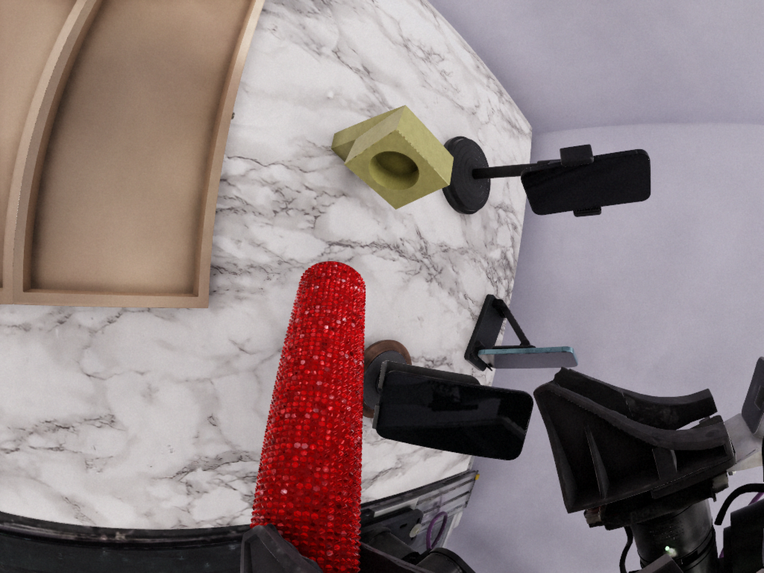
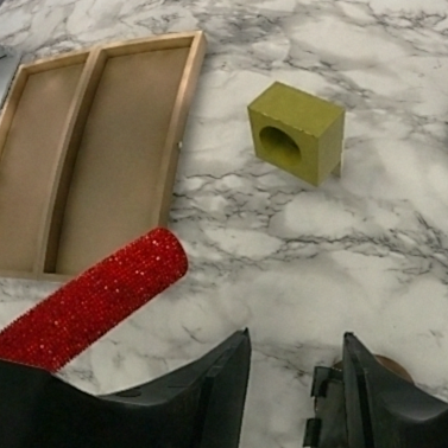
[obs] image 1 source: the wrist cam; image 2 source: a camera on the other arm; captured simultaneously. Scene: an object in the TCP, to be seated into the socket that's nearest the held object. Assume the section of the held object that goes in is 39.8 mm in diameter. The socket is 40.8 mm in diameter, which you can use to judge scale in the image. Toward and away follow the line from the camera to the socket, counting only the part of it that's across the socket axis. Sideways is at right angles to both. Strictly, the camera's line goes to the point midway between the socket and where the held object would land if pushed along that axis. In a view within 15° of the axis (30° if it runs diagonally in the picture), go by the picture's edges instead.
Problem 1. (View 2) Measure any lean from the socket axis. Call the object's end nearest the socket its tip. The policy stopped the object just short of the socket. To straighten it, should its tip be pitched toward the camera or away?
Its tip should be pitched toward the camera.
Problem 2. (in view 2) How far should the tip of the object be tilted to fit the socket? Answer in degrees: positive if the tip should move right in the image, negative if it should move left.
-16.1°
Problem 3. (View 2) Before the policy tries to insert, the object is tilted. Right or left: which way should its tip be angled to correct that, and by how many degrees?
Left, 16.1 degrees
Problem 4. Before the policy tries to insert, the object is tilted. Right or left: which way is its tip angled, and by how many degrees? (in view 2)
Right, 16.1 degrees
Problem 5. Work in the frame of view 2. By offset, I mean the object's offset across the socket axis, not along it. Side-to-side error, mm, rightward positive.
-8.9 mm
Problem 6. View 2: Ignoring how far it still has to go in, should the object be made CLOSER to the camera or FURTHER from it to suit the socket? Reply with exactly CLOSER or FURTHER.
CLOSER
